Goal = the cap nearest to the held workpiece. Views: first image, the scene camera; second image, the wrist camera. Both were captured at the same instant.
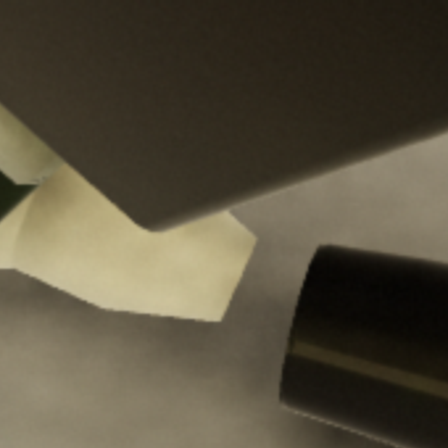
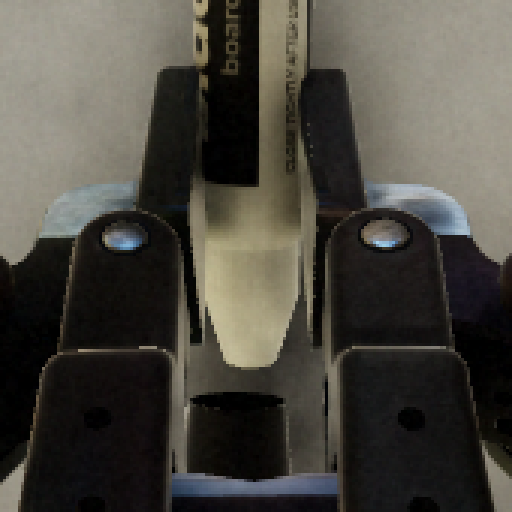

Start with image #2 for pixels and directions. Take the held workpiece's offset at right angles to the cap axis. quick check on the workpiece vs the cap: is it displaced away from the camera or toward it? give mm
toward the camera, 1.6 mm

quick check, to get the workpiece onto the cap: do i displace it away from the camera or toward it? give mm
away from the camera, 1.6 mm

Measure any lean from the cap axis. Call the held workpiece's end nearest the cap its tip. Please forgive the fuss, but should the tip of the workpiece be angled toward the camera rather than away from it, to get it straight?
Yes

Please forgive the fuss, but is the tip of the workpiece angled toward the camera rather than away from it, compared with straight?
No

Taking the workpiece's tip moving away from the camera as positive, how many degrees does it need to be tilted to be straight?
-14°

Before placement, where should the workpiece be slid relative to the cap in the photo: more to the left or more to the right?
It should be slid more to the left.
